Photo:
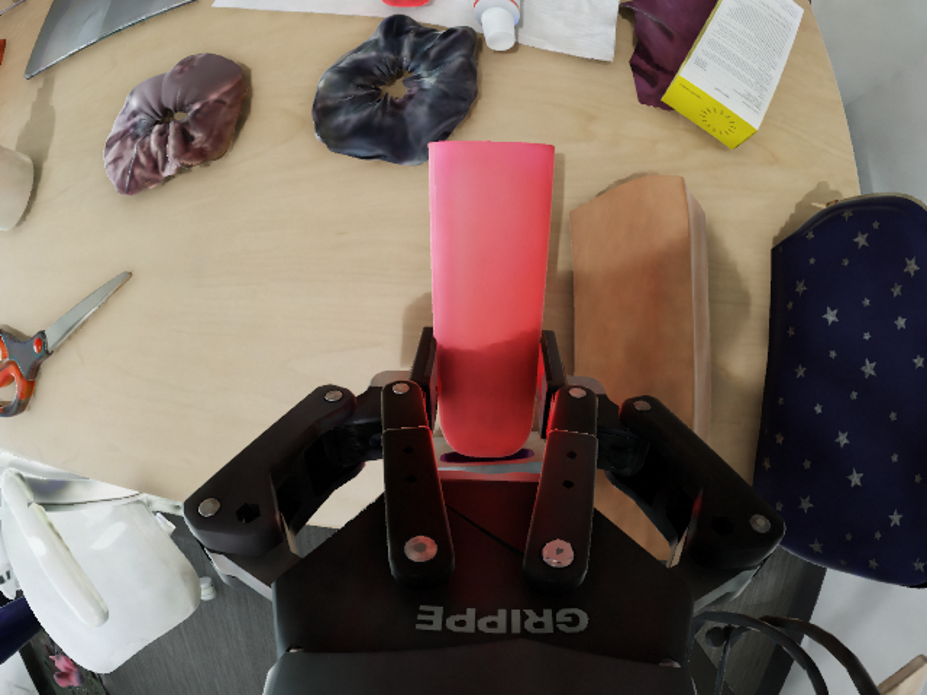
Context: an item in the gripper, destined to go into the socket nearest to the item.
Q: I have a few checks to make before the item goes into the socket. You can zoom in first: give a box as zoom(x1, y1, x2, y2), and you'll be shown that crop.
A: zoom(340, 90, 760, 510)
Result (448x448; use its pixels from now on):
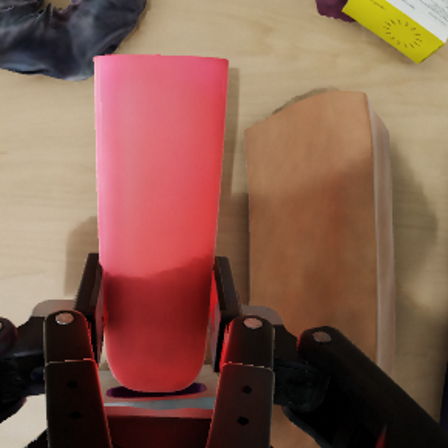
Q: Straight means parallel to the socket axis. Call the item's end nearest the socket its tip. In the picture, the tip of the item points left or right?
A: left
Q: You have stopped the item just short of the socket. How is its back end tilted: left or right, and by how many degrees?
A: Right, 4°
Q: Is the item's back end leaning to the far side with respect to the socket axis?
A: No
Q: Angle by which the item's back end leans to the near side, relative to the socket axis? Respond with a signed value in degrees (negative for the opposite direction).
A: 19
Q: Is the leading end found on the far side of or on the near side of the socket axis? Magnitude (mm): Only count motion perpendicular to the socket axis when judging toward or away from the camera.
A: Hard to tell from this view: probably between 13.0 mm to the near side and 2.0 mm to the near side. A closer look or another angle would help.
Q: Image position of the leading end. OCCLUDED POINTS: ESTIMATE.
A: (155, 385)
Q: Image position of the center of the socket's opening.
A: (156, 390)
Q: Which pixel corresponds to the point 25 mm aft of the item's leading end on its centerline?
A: (157, 325)
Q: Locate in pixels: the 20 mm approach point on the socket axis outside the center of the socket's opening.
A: (153, 339)
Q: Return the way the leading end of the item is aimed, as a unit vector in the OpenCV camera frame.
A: [-0.01, 0.94, 0.34]
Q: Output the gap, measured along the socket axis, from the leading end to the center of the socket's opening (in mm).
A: 3.6
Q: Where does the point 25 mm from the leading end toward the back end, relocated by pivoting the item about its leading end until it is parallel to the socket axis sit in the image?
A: (152, 319)
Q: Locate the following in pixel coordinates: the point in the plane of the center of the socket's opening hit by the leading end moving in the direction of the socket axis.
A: (156, 394)
